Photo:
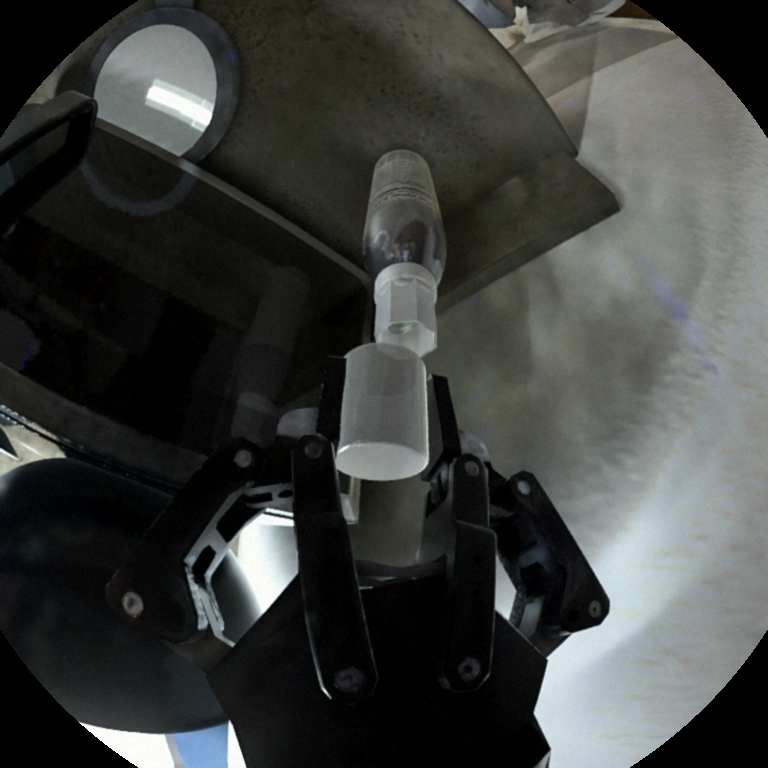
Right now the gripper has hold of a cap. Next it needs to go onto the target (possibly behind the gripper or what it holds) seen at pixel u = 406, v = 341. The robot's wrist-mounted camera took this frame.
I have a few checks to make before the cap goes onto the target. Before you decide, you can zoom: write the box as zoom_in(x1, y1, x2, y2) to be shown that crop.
zoom_in(260, 240, 530, 510)
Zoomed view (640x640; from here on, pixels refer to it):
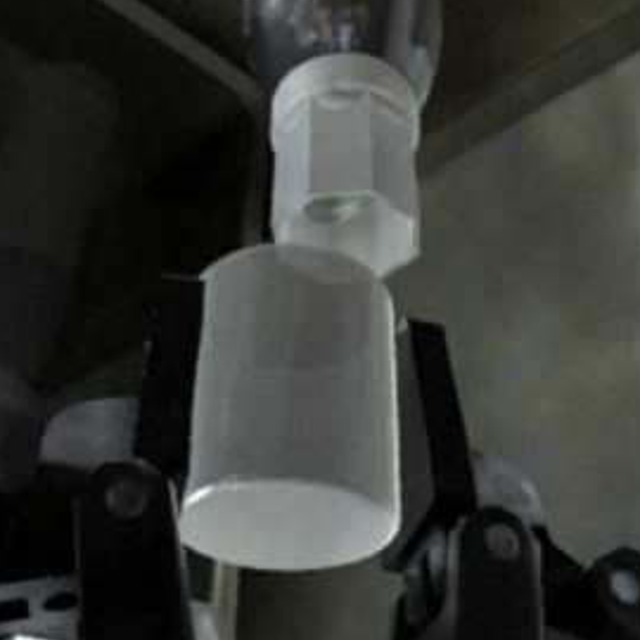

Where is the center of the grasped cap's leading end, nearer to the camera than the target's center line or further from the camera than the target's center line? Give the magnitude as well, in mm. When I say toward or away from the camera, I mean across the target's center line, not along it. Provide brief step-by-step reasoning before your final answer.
Leading end at (289, 315), target at (347, 240)
Gap along the axis ≈ 19.5 mm
Pushed straight on, it lands at (293, 229)
Its miss has a component of 10.3 px nearer to the camera
Scale that way ≈ 3.29 px/mm
Offset = 10.3 / 3.29 = 3.1 mm
Final answer: Nearer, 3.1 mm

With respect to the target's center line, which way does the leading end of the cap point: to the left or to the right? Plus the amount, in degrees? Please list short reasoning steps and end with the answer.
Leading end at (289, 315)
30 mm back along its center line: (286, 467)
If it were straight, that would be at (284, 476)
The difference has a component of 3.0 px to the right
At about 6.49 px/mm, that's 3.0 / 6.49 = 0.5 mm
Its tail end leans asin(0.5 / 30) = 1° that way, so its leading end points to the left
Final answer: Left, 1°

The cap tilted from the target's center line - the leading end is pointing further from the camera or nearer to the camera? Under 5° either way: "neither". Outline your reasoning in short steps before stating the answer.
Leading end at (289, 315)
30 mm back along its center line: (286, 467)
If it were straight, that would be at (284, 476)
The difference has a component of 8.0 px nearer to the camera
At about 2.33 px/mm, that's 8.0 / 2.33 = 3.4 mm
Its tail end leans asin(3.4 / 30) = 7° that way, so its leading end points further from the camera
Final answer: Further
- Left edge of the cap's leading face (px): (188, 315)
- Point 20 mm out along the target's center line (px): (348, 327)
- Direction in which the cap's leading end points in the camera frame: [0.02, -0.79, 0.61]
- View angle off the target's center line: 51°
